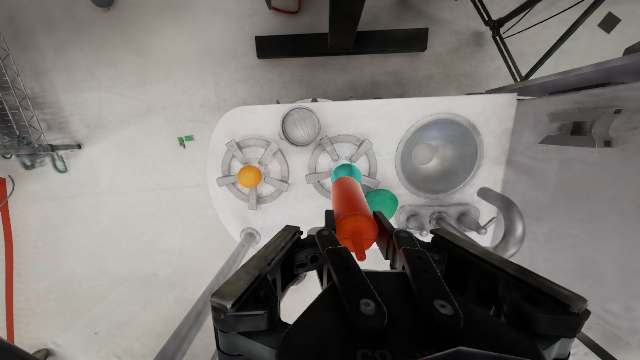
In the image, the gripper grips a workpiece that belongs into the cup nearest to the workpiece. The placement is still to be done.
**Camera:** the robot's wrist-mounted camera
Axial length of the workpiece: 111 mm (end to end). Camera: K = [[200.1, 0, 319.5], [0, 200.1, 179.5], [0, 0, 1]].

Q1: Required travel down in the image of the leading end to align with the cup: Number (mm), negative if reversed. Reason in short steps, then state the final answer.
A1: Leading end at (345, 189), cup at (346, 178)
Gap along the axis ≈ 82.1 mm
Pushed straight in, it lands at (340, 174)
Its miss has a component of 3.4 px up in the image
Scale that way ≈ 0.62 px/mm
Offset = 3.4 / 0.62 = 5.5 mm
=> 5.5

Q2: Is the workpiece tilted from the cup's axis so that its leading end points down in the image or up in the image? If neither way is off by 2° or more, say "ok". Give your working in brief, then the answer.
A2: Leading end at (345, 189)
50 mm back along its center line: (350, 210)
If it were straight, that would be at (350, 205)
The difference has a component of 5.2 px down in the image
At about 1.01 px/mm, that's 5.2 / 1.01 = 5.1 mm
Its back end leans asin(5.1 / 50) = 6° that way, so its leading end points up in the image
=> Up

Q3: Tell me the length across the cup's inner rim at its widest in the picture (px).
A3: 30

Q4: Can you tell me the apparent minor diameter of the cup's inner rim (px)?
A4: 28

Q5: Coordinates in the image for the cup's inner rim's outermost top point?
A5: (346, 163)

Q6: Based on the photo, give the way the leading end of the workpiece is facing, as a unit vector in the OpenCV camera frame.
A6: [0.03, -0.34, 0.94]
